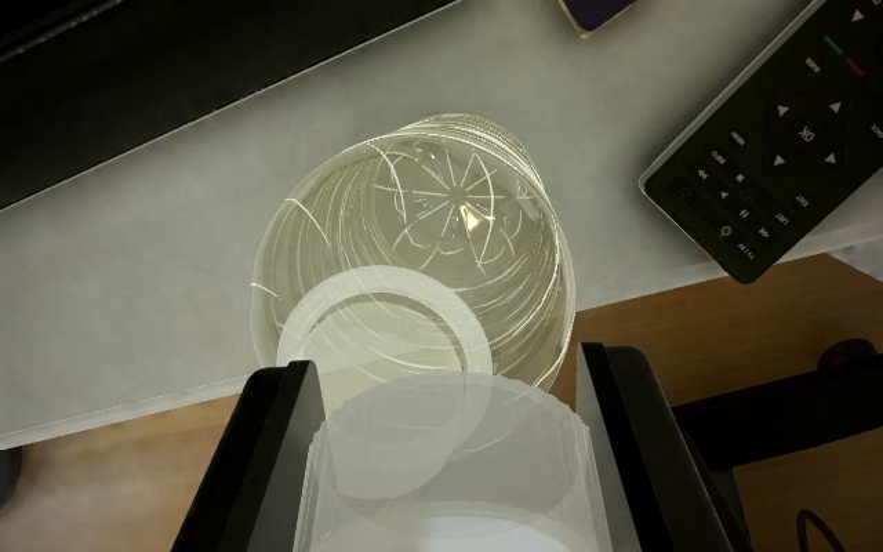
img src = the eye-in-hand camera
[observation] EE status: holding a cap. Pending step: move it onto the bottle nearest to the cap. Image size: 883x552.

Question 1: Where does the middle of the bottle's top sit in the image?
(364, 417)

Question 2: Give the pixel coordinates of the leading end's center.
(452, 470)

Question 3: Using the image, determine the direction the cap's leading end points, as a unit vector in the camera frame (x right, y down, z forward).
[0.00, -0.62, 0.79]

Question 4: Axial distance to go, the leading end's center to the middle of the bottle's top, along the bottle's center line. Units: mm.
16.3 mm

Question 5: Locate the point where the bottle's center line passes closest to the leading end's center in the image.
(334, 489)

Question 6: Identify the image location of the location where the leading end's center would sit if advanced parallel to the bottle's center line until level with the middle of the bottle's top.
(461, 400)

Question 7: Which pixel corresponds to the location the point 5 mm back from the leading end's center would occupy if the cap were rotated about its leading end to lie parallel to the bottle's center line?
(448, 498)

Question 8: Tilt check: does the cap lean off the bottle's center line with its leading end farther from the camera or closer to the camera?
closer

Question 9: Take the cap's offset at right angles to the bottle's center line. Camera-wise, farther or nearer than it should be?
Nearer

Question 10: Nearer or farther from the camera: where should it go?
farther

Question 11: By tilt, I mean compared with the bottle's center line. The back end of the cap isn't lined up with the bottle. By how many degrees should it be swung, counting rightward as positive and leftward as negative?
-10°

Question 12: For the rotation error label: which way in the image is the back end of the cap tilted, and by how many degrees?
Right, 10°
